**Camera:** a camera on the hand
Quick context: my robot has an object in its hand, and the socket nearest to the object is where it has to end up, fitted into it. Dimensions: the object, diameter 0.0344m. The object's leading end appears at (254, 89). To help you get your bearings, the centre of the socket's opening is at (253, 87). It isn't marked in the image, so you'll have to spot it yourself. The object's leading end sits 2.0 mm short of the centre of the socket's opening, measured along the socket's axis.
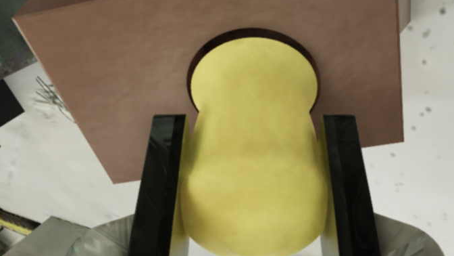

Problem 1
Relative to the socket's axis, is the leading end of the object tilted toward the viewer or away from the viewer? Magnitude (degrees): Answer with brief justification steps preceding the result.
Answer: Leading end at (254, 89)
30 mm back along its center line: (254, 173)
If it were straight, that would be at (250, 168)
The difference has a component of 4.8 px away from the viewer
At about 3.1 px/mm, that's 4.8 / 3.1 = 1.5 mm
Its back end leans asin(1.5 / 30) = 3° that way, so its leading end points toward the viewer
Answer: toward, 3°
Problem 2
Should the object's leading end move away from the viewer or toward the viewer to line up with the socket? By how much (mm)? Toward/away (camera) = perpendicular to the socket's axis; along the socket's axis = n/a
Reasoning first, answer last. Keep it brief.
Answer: Leading end at (254, 89), socket at (253, 87)
Gap along the axis ≈ 2.0 mm
Pushed straight in, it lands at (254, 85)
Its miss has a component of 2.1 px toward the viewer
Scale that way ≈ 2.93 px/mm
Offset = 2.1 / 2.93 = 0.7 mm
Answer: away, 0.7 mm
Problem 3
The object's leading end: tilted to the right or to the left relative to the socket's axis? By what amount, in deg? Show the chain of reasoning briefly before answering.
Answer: Leading end at (254, 89)
30 mm back along its center line: (254, 173)
If it were straight, that would be at (250, 168)
The difference has a component of 4.3 px to the right
At about 4.43 px/mm, that's 4.3 / 4.43 = 1.0 mm
Its back end leans asin(1.0 / 30) = 2° that way, so its leading end points to the left
Answer: left, 2°
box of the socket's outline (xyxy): [186, 27, 320, 137]
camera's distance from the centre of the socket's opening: 13.0 cm
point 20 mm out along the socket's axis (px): (251, 135)
